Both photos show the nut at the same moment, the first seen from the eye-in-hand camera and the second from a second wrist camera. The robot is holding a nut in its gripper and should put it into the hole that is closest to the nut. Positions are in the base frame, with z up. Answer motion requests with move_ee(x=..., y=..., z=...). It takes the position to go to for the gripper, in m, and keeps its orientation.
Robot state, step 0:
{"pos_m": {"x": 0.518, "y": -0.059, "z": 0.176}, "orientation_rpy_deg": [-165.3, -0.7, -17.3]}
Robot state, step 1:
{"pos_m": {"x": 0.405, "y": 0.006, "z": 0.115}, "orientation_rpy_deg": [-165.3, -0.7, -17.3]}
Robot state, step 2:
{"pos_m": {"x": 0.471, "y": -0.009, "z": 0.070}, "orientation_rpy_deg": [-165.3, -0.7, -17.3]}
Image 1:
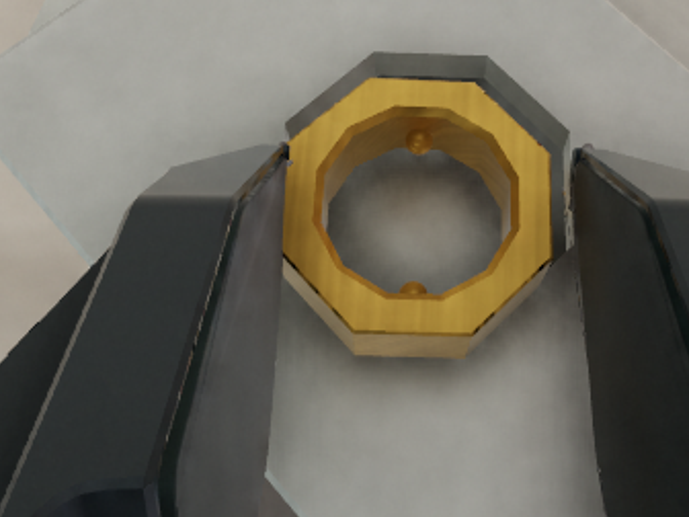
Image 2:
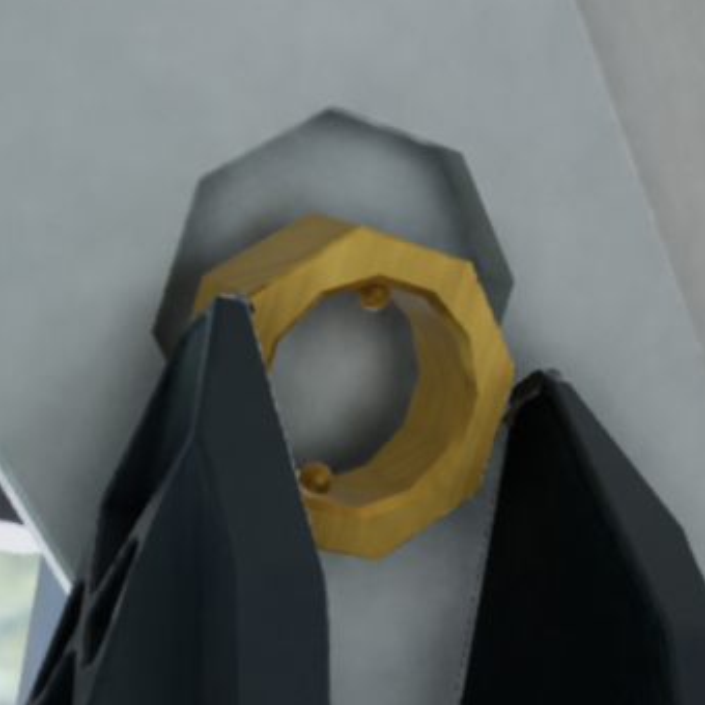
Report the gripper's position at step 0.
{"x": 0.518, "y": -0.059, "z": 0.176}
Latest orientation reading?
[-165.3, -0.7, -17.3]
